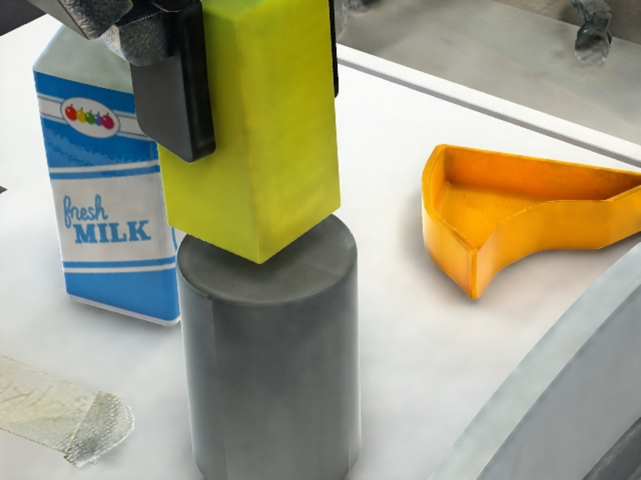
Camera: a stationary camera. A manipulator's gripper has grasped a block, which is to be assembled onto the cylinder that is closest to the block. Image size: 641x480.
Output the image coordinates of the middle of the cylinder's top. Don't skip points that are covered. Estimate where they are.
(265, 250)

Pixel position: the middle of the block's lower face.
(254, 217)

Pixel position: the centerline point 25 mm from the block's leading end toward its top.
(245, 124)

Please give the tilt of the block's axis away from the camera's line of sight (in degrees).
57

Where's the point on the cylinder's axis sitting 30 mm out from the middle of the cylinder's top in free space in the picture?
(258, 140)

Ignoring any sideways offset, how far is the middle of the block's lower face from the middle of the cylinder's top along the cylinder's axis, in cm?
0.76 cm

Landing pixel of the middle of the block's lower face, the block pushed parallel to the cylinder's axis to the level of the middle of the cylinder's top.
(256, 243)

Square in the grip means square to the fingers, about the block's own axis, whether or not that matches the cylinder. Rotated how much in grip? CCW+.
+11°

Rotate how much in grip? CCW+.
-11°

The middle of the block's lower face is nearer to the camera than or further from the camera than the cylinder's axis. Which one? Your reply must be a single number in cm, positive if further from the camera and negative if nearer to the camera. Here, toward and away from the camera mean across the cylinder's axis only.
0.31

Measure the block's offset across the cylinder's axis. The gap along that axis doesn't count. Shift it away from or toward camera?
Toward

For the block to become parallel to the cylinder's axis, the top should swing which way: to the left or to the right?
Right

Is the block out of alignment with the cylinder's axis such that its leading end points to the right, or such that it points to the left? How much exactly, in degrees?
2° right
